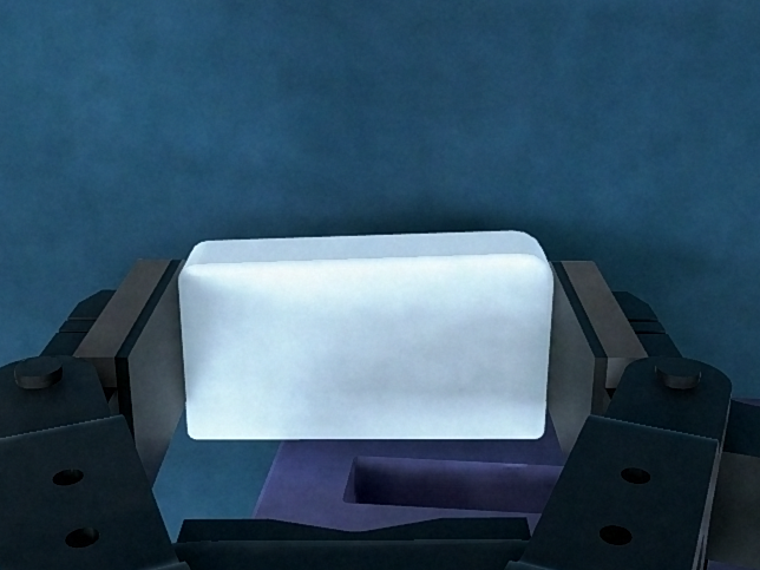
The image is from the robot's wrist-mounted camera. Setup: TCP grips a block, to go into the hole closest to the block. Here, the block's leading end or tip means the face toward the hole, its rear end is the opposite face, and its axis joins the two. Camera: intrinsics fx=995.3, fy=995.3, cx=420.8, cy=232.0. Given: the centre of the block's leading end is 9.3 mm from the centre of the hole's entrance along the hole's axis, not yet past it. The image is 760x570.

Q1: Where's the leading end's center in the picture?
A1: [367, 421]
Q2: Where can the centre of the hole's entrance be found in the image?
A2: [522, 487]
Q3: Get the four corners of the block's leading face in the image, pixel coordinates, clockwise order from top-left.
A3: [200, 403], [534, 403], [544, 441], [187, 441]
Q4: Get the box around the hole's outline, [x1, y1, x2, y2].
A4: [341, 455, 709, 523]
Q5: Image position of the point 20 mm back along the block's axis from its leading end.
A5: [367, 309]
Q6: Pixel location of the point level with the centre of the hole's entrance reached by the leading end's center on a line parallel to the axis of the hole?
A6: [369, 469]
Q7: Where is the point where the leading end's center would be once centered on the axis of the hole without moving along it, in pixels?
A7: [524, 438]
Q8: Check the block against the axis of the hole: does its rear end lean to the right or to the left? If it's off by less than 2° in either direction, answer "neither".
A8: neither
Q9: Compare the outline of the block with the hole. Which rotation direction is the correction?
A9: Clockwise
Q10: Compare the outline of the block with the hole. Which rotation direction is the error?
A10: Counterclockwise
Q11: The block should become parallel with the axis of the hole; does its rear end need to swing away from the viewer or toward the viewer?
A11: Toward
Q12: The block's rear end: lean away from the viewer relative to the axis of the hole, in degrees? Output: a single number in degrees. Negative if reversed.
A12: 3
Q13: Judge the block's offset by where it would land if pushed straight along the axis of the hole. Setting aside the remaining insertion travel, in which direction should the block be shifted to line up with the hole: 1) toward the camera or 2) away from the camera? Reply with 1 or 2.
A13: 1
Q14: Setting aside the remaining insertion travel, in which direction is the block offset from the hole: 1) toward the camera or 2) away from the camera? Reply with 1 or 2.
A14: 2
